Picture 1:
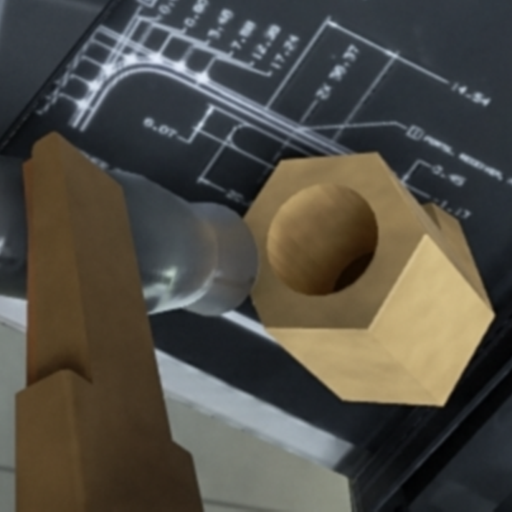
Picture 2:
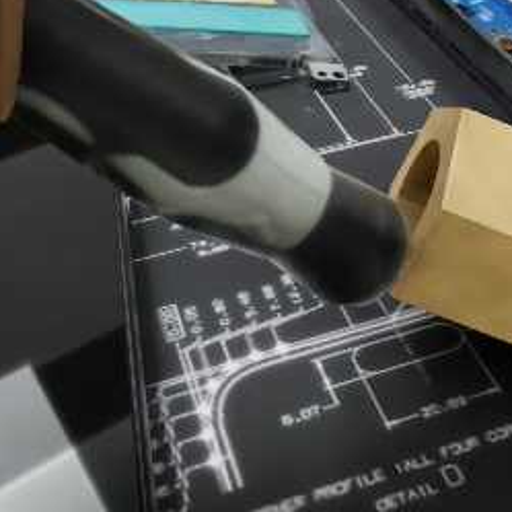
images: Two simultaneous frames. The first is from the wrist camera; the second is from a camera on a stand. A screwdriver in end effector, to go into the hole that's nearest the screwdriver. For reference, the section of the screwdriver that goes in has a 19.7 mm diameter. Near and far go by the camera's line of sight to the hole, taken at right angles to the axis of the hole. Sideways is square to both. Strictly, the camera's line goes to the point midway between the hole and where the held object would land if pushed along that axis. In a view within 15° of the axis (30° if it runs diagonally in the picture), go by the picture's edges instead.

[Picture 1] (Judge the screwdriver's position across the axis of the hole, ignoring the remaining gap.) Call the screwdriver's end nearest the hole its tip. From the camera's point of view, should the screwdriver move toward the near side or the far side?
Toward the near side.
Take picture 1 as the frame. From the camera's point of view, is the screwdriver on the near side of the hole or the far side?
The far side.
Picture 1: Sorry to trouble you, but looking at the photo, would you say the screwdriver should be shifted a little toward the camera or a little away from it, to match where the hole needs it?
toward
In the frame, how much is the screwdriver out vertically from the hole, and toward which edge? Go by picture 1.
15.1 mm, toward the bottom edge
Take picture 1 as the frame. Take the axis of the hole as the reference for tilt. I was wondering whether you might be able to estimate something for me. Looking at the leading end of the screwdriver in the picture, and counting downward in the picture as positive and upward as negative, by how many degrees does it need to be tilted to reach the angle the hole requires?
+14°
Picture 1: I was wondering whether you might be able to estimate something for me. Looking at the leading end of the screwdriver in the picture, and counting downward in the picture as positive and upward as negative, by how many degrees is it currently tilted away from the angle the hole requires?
-14°
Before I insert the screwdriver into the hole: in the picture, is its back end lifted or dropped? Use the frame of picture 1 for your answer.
Dropped
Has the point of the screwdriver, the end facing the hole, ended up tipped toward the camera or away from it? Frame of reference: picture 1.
Away from it
